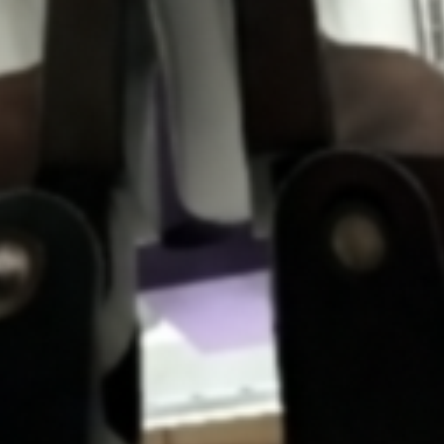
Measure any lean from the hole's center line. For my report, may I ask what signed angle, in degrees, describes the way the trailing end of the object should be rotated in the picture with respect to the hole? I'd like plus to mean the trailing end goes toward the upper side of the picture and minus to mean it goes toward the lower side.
+2.7°

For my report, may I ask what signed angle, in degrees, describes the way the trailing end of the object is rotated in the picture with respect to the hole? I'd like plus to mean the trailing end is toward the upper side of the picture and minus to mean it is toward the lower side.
-2.7°

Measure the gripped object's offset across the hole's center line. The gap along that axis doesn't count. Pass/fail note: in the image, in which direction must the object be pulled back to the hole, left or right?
Left

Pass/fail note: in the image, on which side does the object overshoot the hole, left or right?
Right

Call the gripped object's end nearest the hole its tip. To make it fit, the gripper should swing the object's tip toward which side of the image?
Right
